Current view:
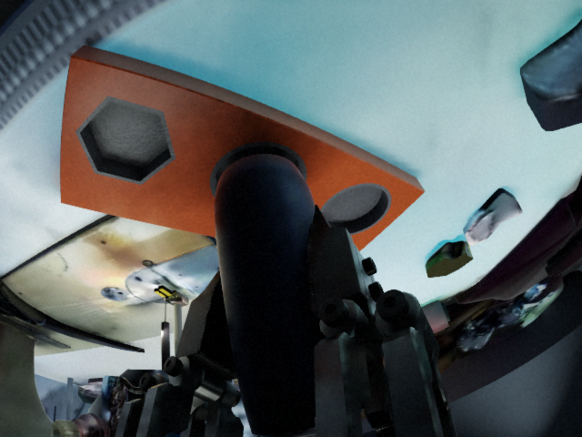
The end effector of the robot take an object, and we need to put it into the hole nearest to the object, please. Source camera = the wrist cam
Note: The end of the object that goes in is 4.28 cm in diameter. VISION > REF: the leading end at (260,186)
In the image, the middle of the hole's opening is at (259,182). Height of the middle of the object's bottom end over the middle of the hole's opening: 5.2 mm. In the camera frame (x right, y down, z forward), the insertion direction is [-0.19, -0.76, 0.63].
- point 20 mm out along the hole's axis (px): (264,212)
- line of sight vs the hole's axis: 43°

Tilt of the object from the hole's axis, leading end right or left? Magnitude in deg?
0°

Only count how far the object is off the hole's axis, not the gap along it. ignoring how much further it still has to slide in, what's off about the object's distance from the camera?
it's too close
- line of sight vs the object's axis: 44°
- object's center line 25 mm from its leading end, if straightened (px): (267,227)
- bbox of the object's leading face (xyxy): [217, 151, 301, 214]
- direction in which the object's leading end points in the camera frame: [-0.19, -0.76, 0.63]
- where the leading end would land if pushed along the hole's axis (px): (258,178)
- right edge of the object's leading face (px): (301,178)
